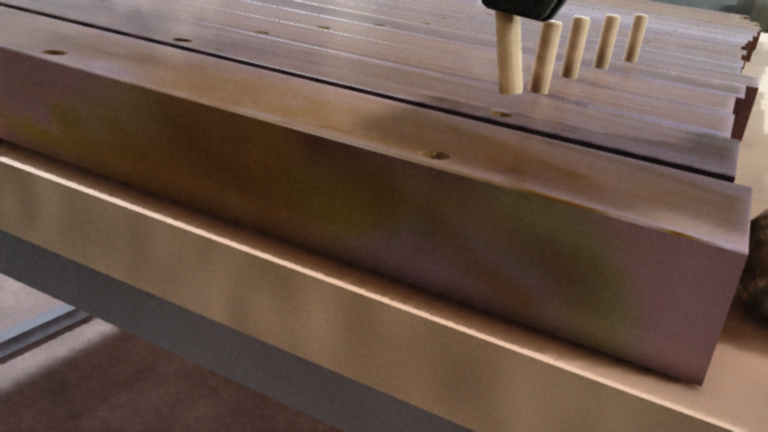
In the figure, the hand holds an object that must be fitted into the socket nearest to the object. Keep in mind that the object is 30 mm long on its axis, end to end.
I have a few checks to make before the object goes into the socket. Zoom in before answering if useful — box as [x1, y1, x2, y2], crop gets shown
[460, 0, 610, 150]
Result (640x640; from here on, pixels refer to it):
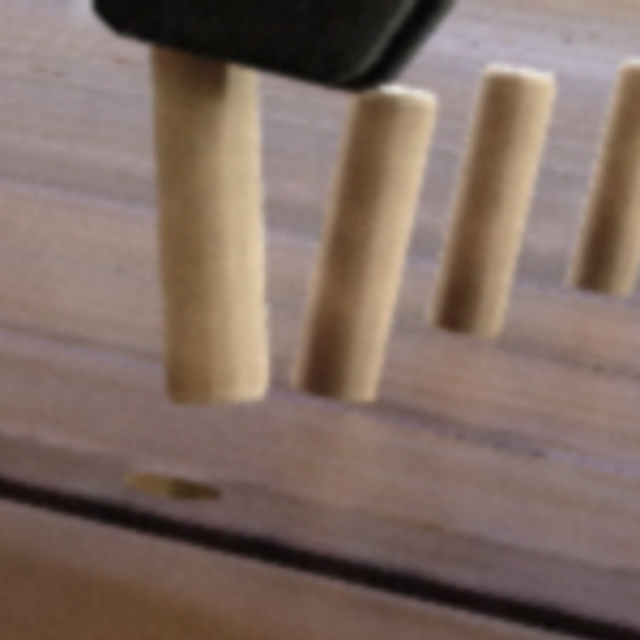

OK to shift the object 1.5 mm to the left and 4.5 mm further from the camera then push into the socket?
No. That move goes the wrong way. Swing the object's top 14° to the right and 9° nearer to the camera, pivoting on its bottom. Move the object 1.5 mm to the left and 4.5 mm nearer to the camera. Then push it straight in.

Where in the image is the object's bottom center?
(217, 402)

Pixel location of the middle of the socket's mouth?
(172, 486)

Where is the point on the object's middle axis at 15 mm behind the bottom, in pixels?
(205, 120)

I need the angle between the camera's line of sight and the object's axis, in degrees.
89°

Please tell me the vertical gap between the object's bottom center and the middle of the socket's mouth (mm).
4.1 mm

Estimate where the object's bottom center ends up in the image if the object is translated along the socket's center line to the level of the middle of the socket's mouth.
(202, 475)

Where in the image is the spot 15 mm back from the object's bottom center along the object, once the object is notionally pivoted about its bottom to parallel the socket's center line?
(272, 122)

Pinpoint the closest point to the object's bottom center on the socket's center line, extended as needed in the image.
(186, 412)
